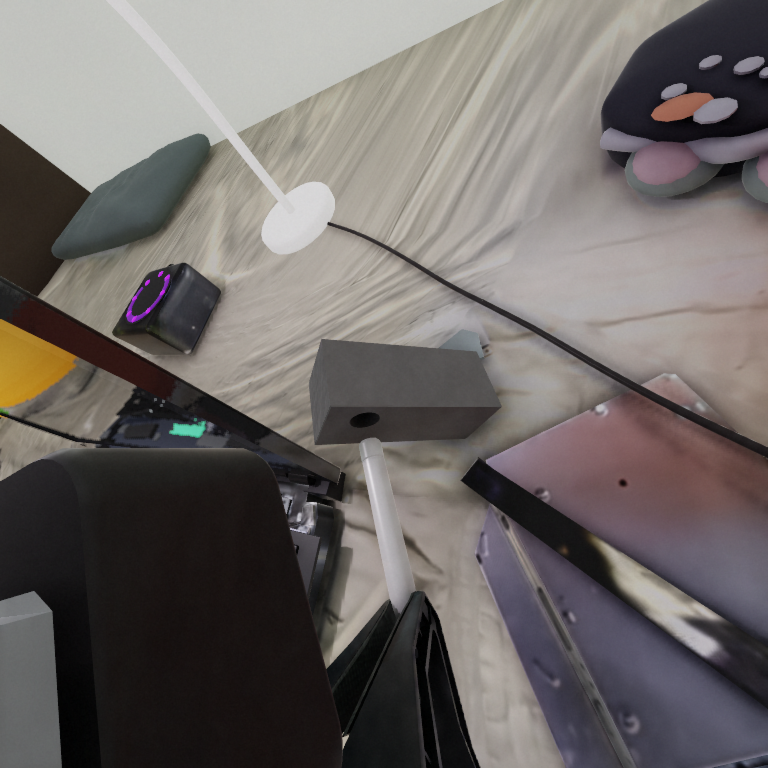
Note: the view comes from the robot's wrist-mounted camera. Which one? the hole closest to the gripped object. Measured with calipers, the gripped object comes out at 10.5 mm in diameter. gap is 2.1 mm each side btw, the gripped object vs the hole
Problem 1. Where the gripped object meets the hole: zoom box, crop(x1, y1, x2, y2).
crop(330, 380, 450, 500)
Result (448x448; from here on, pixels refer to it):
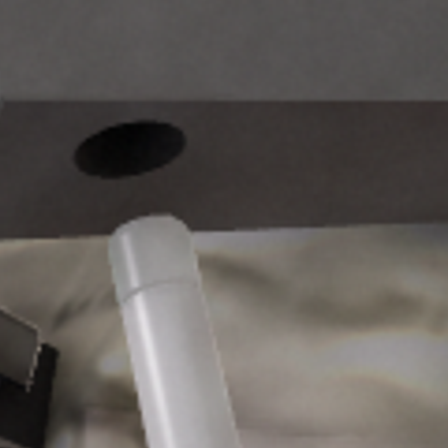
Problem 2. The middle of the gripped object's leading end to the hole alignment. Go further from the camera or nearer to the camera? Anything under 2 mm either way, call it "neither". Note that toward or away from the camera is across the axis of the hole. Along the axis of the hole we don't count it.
Nearer
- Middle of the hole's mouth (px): [130, 150]
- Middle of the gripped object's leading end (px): [146, 228]
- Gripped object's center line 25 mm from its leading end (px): [188, 422]
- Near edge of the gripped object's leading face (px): [142, 212]
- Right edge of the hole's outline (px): [186, 138]
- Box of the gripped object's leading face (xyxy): [106, 210, 184, 245]
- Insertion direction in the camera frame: [-0.20, -0.82, 0.54]
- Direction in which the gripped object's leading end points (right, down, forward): [-0.22, -0.82, 0.52]
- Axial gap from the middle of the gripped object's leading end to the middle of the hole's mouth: 8.8 mm
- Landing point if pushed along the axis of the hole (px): [134, 167]
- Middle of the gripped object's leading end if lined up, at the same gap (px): [142, 212]
